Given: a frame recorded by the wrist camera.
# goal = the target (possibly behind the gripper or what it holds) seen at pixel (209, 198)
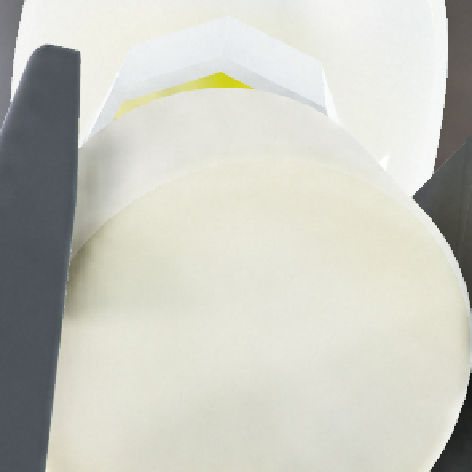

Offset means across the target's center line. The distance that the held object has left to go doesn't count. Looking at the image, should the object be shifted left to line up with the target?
Yes
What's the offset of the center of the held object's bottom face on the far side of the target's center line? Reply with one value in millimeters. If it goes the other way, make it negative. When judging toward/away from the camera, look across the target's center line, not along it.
1.8
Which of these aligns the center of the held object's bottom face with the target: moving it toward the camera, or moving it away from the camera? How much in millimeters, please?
Toward, 1.8 mm
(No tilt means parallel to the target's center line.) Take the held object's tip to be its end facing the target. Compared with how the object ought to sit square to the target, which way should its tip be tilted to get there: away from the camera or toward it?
Toward it
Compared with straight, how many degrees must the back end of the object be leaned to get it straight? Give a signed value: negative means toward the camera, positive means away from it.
+5°
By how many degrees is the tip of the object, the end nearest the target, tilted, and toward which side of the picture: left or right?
10° to the left
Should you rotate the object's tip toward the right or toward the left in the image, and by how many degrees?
Toward the right, 10°
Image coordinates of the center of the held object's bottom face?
(216, 277)
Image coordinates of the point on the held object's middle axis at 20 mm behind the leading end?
(255, 372)
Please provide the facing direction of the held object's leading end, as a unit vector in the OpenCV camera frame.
[-0.13, -0.27, 0.95]
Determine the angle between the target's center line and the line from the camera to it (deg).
21 deg
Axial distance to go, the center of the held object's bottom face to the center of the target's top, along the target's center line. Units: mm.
14.1 mm
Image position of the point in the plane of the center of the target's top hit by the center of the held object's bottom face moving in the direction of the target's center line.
(222, 218)
